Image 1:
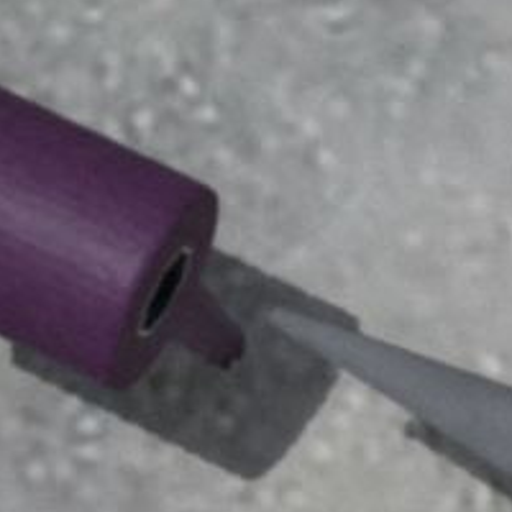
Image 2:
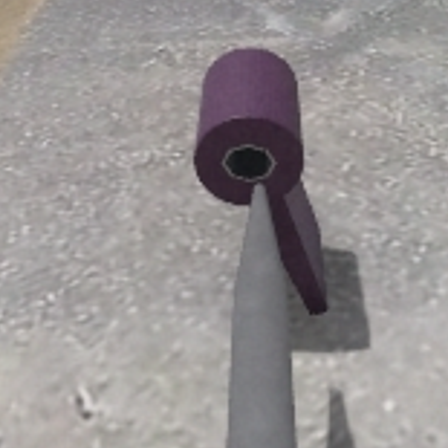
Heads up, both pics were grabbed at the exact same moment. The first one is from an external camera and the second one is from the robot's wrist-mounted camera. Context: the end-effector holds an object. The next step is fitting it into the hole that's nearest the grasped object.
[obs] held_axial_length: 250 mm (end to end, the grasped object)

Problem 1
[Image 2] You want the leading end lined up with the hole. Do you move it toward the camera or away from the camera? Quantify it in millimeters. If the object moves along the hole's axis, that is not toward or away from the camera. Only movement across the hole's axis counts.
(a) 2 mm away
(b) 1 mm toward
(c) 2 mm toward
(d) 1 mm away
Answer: a
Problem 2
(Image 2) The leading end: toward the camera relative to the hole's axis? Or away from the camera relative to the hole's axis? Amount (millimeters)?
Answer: 2 mm toward
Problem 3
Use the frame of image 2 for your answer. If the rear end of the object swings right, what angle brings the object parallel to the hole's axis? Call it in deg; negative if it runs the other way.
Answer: 0
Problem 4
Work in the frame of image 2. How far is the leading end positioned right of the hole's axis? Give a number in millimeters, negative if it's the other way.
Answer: 2
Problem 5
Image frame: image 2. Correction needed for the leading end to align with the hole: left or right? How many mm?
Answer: 2 mm left
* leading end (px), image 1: [274, 313]
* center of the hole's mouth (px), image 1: [165, 291]
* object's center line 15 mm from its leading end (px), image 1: [421, 385]
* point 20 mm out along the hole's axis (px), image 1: [358, 385]
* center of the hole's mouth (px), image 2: [249, 163]
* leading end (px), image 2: [259, 188]
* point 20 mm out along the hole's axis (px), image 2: [248, 231]
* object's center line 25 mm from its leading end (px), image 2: [259, 288]
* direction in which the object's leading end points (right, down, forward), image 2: [0.00, -0.52, 0.86]
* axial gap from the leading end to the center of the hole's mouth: 10 mm
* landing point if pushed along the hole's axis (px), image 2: [259, 155]
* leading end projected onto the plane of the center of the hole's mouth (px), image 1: [175, 265]
